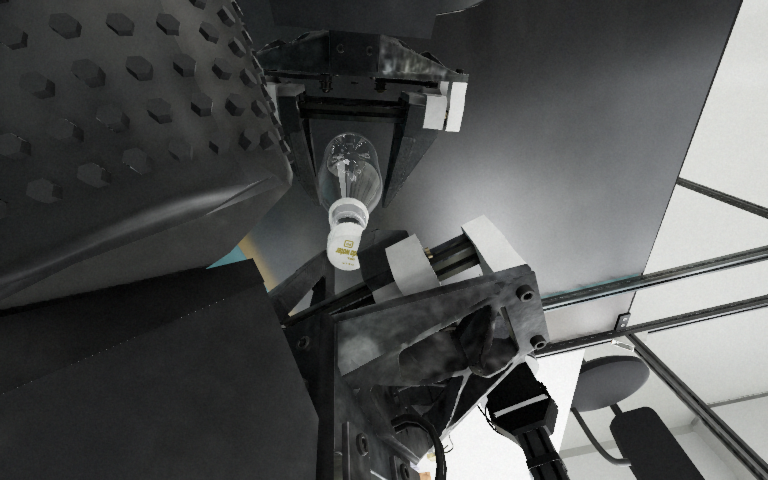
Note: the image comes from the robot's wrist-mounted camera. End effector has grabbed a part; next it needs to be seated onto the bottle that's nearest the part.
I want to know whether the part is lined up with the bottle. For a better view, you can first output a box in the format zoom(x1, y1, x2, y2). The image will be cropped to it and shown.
zoom(310, 190, 410, 290)
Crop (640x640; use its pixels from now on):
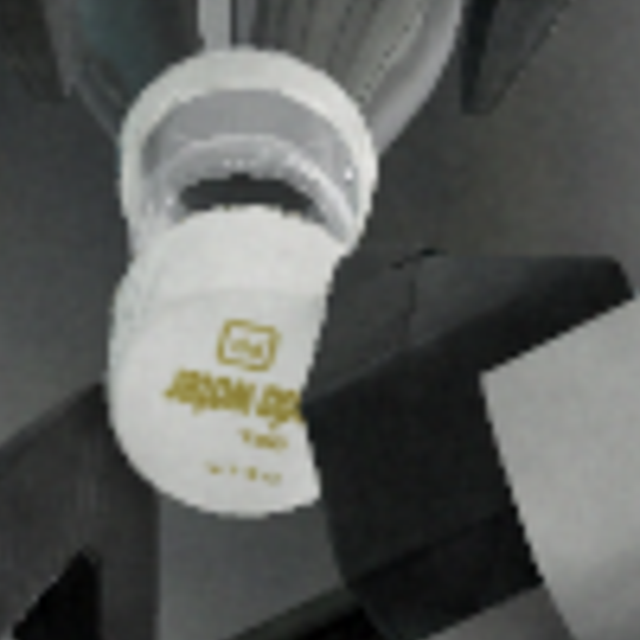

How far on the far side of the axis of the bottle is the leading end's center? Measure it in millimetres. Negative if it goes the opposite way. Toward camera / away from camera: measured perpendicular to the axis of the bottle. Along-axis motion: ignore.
7.1
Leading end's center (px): [246, 323]
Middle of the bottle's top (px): [243, 257]
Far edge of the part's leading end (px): [242, 436]
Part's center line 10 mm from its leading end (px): [247, 367]
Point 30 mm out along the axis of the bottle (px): [236, 409]
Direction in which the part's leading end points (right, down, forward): [-0.12, -0.48, 0.87]
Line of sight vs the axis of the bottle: 31 degrees
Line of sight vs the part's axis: 29 degrees
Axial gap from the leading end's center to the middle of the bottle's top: 2.9 mm
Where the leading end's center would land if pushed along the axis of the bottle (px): [247, 310]
